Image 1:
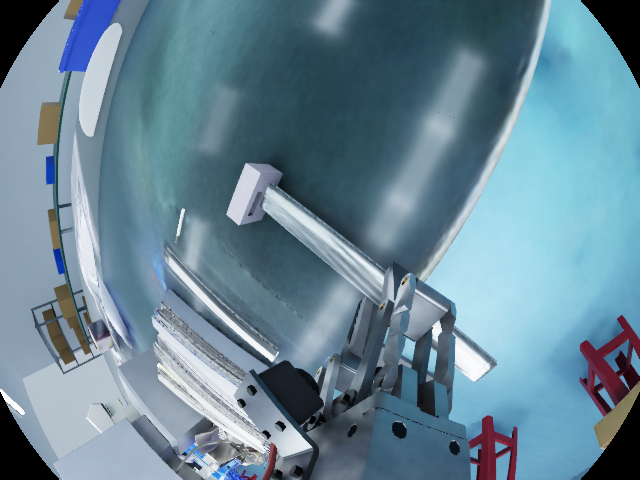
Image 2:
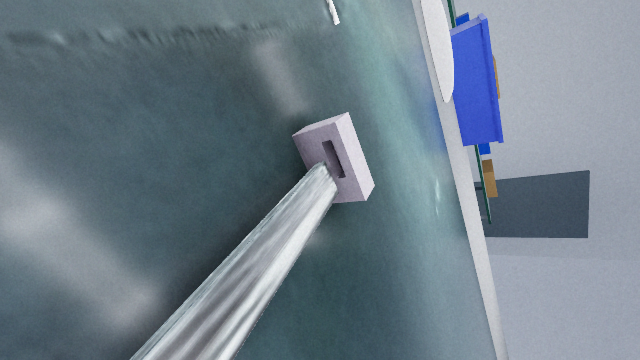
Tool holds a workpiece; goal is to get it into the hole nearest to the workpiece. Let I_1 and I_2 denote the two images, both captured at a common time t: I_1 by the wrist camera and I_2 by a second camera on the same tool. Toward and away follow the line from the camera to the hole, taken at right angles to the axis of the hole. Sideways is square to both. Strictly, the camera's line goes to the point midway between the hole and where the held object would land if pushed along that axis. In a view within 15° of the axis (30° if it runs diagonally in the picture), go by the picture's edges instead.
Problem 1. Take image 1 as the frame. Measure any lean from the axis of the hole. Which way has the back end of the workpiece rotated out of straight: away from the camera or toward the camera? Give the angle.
Toward the camera, 4°
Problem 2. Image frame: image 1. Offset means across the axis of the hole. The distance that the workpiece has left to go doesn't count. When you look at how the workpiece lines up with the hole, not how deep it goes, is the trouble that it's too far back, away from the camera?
Yes
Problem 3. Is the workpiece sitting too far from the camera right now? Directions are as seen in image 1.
Yes
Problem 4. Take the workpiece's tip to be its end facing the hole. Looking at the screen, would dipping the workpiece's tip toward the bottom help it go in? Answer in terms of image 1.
Yes
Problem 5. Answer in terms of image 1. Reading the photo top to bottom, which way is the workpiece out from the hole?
Toward the top
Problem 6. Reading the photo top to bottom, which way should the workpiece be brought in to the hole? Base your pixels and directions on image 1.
Toward the bottom
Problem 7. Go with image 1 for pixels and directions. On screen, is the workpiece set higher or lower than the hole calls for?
higher
